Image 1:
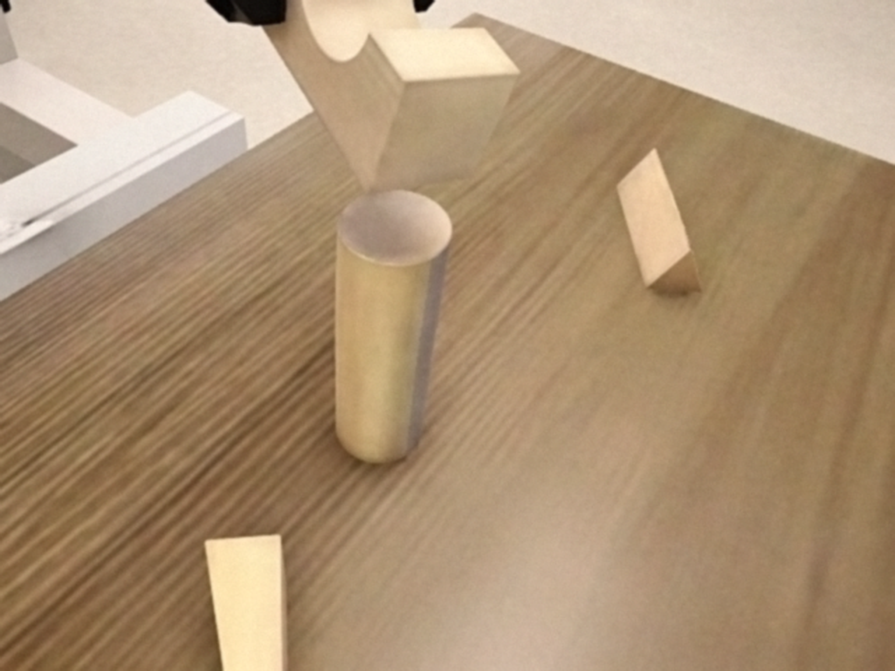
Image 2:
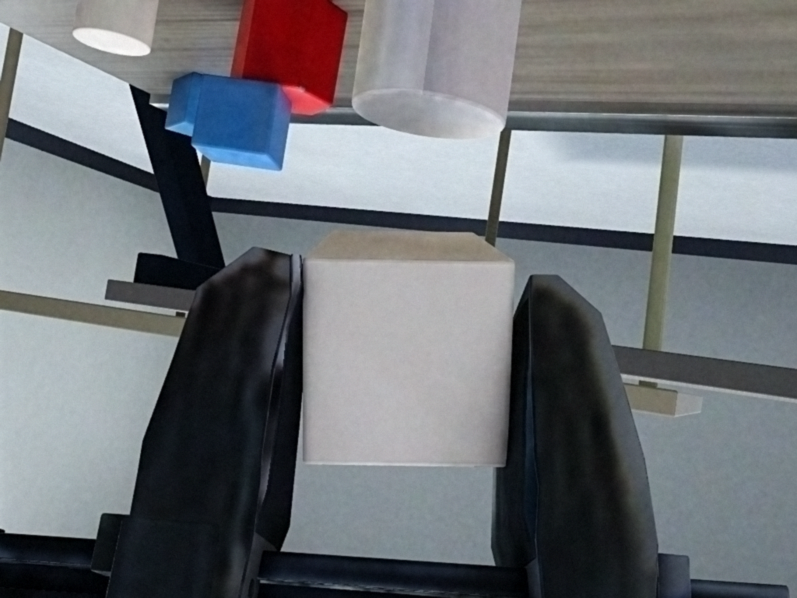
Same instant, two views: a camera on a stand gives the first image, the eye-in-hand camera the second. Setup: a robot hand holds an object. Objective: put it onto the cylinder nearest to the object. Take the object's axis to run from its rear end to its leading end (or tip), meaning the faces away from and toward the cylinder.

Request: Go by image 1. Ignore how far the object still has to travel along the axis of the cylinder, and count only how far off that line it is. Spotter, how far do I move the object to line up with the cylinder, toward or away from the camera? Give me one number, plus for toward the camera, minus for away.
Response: +15.0 mm
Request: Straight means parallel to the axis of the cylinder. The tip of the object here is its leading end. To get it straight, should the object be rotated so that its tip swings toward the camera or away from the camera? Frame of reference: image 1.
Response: Toward the camera
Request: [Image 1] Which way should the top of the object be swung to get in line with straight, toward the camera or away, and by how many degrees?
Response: Away from the camera, 6°
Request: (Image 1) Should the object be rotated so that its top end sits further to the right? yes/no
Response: no
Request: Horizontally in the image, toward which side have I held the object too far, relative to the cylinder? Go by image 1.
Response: The left.
